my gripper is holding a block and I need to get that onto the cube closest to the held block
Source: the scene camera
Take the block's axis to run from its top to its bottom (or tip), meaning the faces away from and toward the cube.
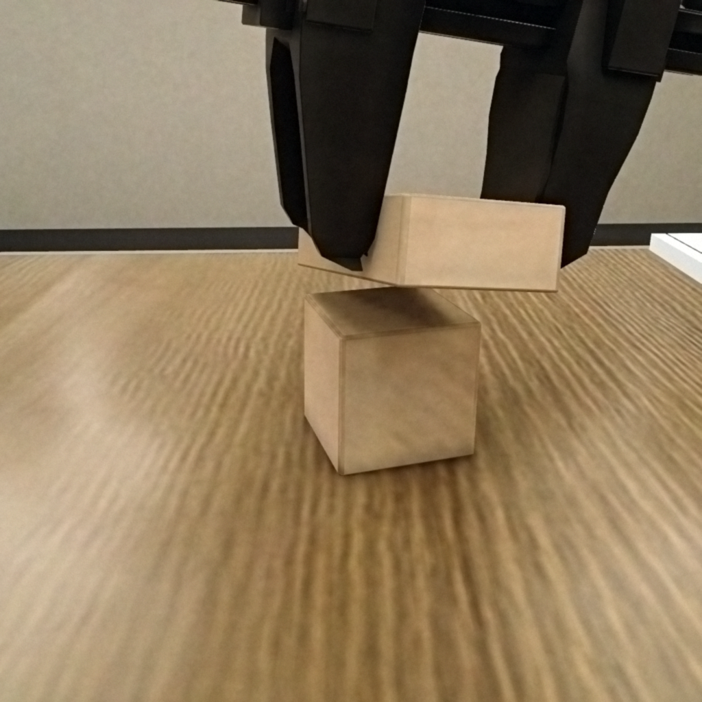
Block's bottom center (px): (407, 277)
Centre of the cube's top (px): (387, 306)
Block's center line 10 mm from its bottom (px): (411, 224)
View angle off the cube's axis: 73°
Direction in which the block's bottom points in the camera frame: [-0.06, 0.99, 0.15]
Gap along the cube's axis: 8.7 mm
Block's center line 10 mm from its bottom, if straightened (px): (408, 225)
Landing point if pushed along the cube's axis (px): (406, 319)
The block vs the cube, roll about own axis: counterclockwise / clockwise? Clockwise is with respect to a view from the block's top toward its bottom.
Counterclockwise
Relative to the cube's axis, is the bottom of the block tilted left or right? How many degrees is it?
Left, 3°
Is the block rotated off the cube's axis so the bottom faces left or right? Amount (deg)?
Left, 3°
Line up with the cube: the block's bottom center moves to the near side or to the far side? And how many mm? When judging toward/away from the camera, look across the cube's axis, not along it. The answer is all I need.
Far side, 8.4 mm
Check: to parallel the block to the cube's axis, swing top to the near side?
Yes
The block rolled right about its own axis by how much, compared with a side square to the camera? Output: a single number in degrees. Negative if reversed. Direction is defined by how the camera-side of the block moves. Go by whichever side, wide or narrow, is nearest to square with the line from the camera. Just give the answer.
23
